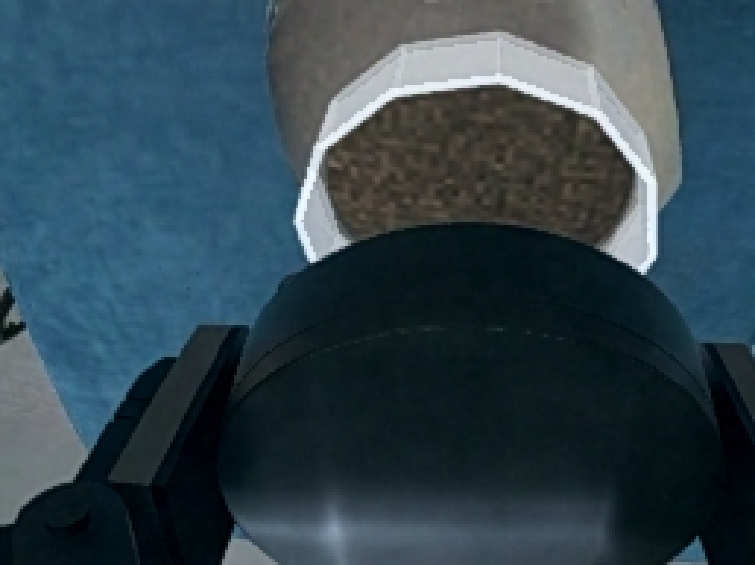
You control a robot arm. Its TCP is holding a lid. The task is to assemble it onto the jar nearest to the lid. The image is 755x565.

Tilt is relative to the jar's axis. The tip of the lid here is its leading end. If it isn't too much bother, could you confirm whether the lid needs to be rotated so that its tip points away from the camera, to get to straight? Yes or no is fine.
No
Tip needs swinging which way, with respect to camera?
Toward the camera.
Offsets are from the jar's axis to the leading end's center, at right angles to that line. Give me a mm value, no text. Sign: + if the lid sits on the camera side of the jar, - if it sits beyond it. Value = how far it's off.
-7.9
